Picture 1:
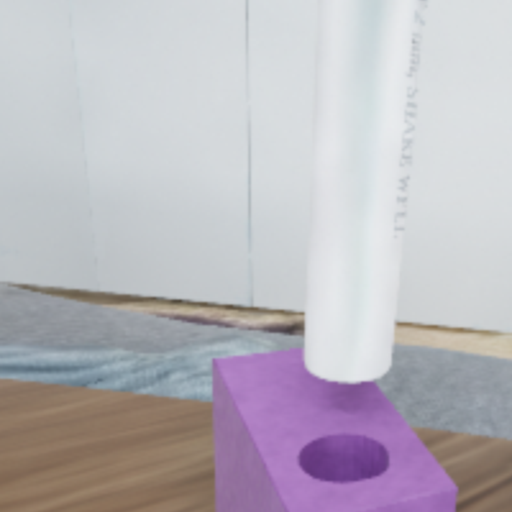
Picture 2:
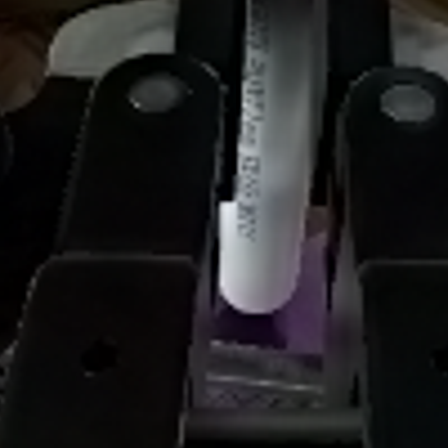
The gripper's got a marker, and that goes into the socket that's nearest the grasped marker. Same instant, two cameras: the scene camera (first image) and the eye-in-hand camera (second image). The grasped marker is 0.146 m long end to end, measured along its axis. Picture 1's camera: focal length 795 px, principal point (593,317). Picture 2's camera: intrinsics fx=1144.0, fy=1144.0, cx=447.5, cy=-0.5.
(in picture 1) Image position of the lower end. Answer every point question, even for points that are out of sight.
(347,367)
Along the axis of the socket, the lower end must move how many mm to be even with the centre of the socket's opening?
17 mm
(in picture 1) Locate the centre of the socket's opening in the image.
(345,457)
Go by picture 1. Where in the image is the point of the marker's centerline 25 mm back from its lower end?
(357,220)
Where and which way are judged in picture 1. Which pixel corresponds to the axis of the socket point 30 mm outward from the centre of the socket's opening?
(353,295)
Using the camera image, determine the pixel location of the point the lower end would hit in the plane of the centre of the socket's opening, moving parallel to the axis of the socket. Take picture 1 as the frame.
(343,452)
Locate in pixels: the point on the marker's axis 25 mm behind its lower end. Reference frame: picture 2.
(264,200)
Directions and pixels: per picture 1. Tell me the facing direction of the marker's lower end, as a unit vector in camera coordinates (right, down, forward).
[-0.16, 0.93, 0.33]
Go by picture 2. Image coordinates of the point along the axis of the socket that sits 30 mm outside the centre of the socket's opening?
(247,242)
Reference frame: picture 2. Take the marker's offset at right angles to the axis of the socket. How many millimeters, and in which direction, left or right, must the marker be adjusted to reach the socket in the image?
2 mm, left
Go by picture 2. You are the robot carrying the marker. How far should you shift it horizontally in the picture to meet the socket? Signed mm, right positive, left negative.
-2 mm
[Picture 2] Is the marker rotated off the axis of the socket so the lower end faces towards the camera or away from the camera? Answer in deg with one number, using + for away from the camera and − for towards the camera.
+1
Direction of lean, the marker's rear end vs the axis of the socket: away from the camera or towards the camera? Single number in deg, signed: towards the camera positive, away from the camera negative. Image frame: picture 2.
+1
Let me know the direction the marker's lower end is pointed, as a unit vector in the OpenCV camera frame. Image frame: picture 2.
[-0.16, 0.71, 0.69]
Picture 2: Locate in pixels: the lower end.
(258,282)
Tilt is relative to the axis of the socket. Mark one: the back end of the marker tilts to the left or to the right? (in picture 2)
right
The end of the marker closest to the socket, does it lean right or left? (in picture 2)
It leans left.
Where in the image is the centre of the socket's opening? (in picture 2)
(250,332)
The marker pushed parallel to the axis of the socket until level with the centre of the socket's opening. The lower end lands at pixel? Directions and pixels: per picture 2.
(259,329)
